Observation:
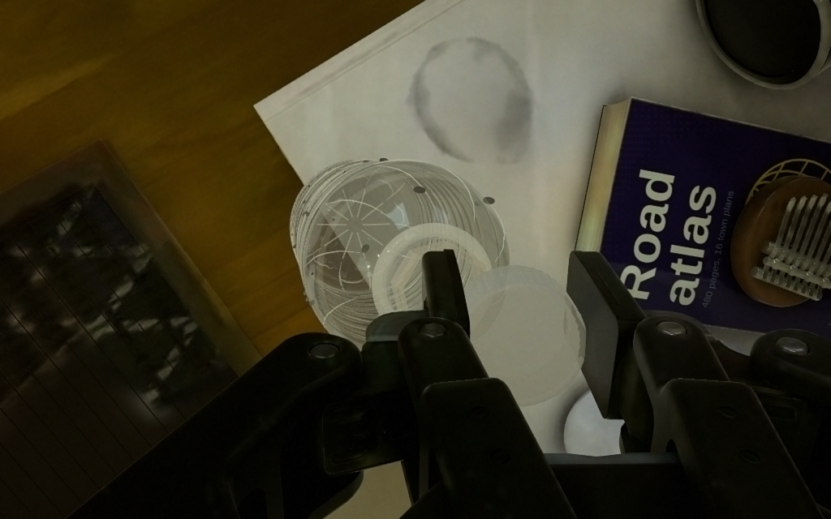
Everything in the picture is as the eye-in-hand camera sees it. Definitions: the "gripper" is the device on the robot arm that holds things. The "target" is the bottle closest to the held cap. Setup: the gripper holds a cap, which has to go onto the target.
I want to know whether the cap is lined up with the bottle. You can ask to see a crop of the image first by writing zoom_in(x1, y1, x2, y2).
zoom_in(330, 170, 630, 470)
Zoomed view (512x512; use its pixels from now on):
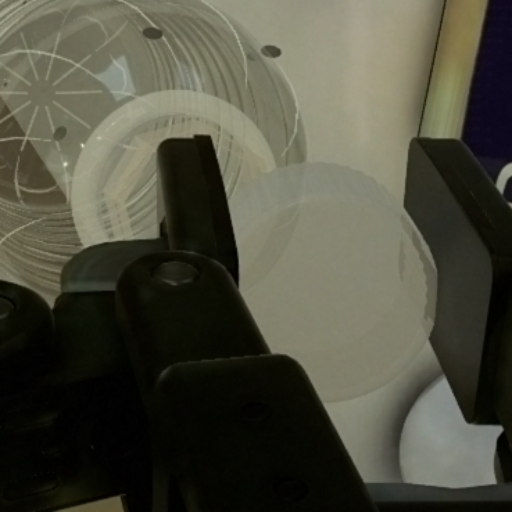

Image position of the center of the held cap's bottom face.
[310, 264]

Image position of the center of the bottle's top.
[197, 210]

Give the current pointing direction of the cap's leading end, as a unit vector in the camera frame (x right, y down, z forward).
[-0.02, -0.26, 0.96]

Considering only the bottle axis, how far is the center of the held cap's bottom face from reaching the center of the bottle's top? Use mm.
11.4 mm

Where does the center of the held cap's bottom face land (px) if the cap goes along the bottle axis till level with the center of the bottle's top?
[284, 246]

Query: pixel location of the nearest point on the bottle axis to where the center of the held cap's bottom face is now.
[217, 226]

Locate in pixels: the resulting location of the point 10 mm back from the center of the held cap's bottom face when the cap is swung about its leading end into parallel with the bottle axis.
[336, 282]

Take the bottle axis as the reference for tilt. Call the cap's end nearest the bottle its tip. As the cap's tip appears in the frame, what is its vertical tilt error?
Tip tilted up

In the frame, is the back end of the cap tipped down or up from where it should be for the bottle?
down

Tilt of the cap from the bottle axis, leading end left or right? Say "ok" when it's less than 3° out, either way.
right

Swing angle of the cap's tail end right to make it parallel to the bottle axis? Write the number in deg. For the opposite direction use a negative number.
10

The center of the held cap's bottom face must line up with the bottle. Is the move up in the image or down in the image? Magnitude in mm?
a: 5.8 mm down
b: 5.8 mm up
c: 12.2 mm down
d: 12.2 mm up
b

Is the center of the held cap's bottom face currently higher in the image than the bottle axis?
no
